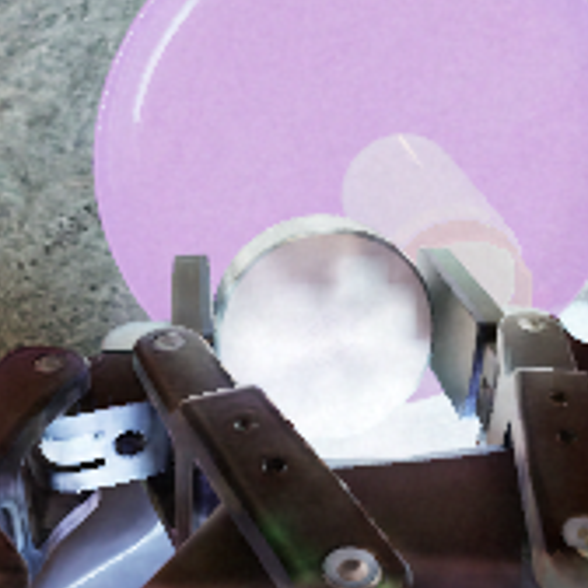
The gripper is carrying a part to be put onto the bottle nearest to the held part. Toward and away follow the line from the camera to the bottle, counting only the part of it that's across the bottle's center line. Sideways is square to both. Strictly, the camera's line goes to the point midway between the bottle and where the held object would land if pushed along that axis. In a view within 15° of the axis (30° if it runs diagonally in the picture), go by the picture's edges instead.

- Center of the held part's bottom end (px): [316, 318]
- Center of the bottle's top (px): [463, 304]
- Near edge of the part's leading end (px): [274, 224]
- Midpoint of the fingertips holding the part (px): [310, 289]
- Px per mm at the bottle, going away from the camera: 3.3
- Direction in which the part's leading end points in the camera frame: [0.01, -0.13, 0.99]
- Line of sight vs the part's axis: 20.3°
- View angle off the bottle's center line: 31.9°
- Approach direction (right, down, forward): [0.07, -0.31, 0.95]
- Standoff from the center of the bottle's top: 27.0 mm
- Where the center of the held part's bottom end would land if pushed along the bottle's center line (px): [307, 265]
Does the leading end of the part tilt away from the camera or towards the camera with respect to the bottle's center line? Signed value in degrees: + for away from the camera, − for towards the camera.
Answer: 8.3
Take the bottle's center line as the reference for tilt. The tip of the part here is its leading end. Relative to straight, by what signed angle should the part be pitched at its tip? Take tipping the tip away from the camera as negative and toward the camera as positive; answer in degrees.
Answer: +8.3°
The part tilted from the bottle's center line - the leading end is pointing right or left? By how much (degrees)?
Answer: 8.0° left
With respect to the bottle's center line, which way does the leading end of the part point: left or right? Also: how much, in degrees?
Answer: 8.0° left
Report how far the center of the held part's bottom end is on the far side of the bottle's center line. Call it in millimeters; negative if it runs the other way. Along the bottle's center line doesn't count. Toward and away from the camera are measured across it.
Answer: -26.8
